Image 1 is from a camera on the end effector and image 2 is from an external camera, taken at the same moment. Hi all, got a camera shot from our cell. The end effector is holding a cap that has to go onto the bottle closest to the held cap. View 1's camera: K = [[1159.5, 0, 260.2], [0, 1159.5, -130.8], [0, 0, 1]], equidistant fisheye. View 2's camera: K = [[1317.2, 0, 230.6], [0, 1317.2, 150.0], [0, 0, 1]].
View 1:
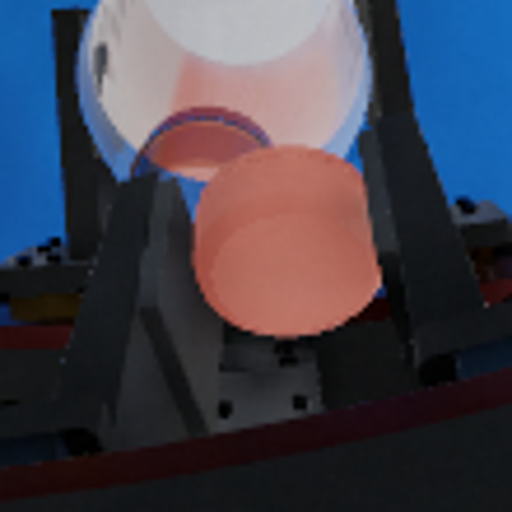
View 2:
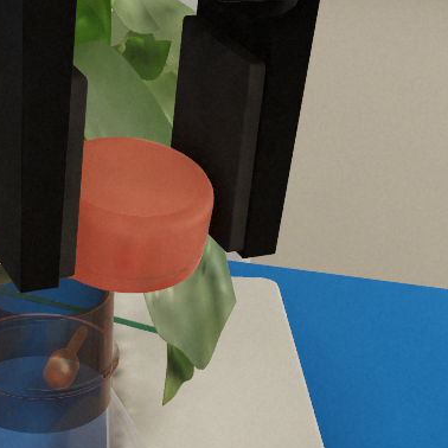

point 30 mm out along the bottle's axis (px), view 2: [50, 128]
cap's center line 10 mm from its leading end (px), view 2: [129, 199]
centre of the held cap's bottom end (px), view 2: [121, 243]
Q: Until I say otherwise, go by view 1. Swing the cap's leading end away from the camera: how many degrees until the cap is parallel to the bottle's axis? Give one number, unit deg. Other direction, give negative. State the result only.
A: 10.6
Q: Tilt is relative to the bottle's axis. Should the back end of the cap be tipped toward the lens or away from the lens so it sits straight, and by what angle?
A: Toward the lens, 10.6°
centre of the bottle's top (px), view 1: [201, 225]
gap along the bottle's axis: 5.6 mm
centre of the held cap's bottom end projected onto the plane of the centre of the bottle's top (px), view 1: [286, 199]
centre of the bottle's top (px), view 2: [43, 285]
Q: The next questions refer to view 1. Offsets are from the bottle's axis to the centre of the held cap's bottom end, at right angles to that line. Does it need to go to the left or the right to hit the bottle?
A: left
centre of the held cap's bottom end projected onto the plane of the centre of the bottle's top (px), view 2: [120, 271]
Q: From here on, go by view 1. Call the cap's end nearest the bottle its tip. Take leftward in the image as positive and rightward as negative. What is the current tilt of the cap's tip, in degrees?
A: 3.2°
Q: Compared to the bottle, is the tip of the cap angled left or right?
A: Left.
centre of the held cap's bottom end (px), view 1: [286, 215]
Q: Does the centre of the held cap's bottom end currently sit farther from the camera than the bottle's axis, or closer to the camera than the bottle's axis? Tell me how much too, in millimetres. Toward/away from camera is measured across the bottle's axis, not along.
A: closer, 6.1 mm
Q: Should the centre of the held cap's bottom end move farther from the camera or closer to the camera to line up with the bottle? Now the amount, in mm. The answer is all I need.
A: farther, 6.1 mm
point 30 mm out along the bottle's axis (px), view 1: [188, 321]
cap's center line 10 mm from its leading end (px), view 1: [289, 254]
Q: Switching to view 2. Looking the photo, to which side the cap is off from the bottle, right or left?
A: Right
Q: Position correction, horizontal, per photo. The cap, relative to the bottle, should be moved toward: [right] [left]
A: Left
